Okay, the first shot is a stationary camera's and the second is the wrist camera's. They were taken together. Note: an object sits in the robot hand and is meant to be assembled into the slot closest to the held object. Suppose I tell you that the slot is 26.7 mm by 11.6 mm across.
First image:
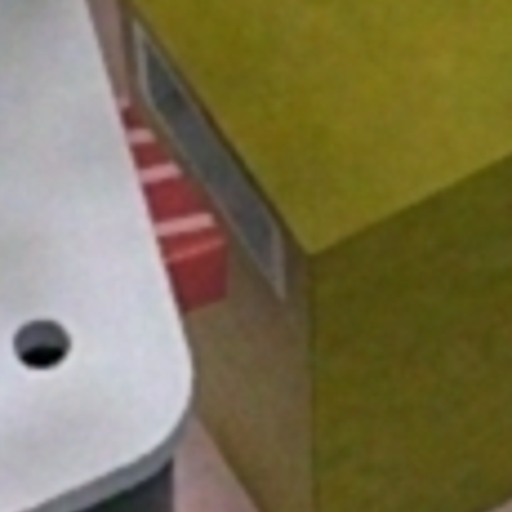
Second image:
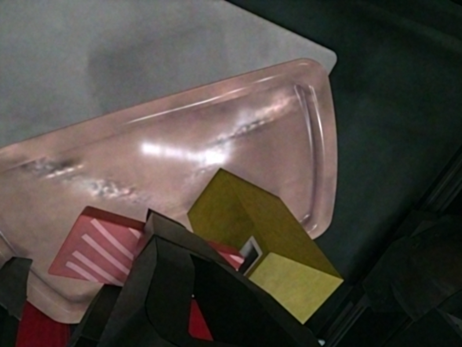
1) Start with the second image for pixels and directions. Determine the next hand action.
Tilt the object's back end 3 deg toward the top of the picture and 8 deg further from the camera, pivoting on its leading end. Roll it 9 deg clockwise, as seen from its back end. Move the object 4.6 mm toward the top of the picture. Then push it straight in.
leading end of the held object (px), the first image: (175, 191)
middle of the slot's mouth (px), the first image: (208, 158)
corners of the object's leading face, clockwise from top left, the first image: (119, 87), (233, 238), (231, 299), (121, 148)
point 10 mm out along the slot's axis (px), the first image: (122, 200)
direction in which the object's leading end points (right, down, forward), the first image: [0.90, -0.35, 0.24]
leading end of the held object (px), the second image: (227, 273)
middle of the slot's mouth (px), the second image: (238, 267)
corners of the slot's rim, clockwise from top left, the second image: (250, 239), (259, 255), (226, 295), (220, 277)
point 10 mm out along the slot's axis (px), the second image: (223, 261)
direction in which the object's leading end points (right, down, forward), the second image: [0.69, 0.33, 0.64]
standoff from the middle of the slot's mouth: 5.6 mm
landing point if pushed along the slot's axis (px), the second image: (236, 276)
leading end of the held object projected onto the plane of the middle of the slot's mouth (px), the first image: (224, 167)
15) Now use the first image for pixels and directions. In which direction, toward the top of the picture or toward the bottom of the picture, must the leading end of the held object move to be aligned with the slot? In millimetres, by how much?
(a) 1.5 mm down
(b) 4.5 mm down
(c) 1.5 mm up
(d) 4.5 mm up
c
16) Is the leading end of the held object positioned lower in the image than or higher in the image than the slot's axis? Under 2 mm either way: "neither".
neither
